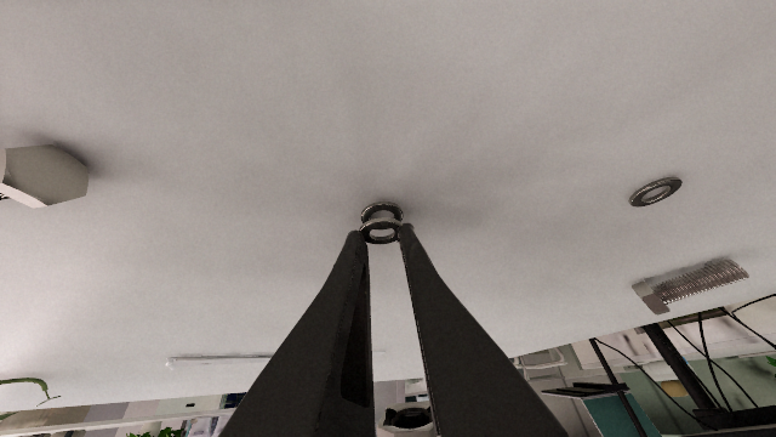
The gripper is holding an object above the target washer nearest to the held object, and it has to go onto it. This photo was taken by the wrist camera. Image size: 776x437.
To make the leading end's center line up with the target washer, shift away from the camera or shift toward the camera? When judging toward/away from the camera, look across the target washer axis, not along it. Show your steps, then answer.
Leading end at [381, 230], target washer at [382, 218]
Gap along the axis ≈ 7.8 mm
Pushed straight on, it lands at [380, 215]
Its miss has a component of 2.7 px toward the camera
Scale that way ≈ 1.33 px/mm
Offset = 2.7 / 1.33 = 2.0 mm
Answer: away

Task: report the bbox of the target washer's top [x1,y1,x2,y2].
[360, 204, 403, 230]

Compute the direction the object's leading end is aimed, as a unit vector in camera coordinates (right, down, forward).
[-0.09, -0.83, 0.56]

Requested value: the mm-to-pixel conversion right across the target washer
2.2
